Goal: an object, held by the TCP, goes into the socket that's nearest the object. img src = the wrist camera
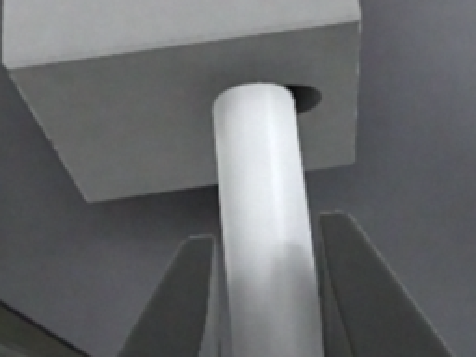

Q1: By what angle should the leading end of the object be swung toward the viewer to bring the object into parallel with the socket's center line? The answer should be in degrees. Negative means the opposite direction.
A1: 0

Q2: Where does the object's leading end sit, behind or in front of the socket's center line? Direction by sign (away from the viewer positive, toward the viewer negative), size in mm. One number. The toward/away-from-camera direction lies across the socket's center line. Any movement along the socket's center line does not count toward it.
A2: -8.3
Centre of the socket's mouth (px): (282, 102)
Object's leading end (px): (252, 99)
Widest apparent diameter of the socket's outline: 80 px
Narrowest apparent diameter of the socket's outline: 33 px
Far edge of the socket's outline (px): (284, 118)
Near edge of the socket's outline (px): (280, 85)
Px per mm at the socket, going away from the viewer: 3.2
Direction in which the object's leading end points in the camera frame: [-0.12, -0.83, 0.54]
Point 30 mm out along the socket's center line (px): (317, 350)
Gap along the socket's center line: 2.9 mm
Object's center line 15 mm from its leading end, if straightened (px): (268, 224)
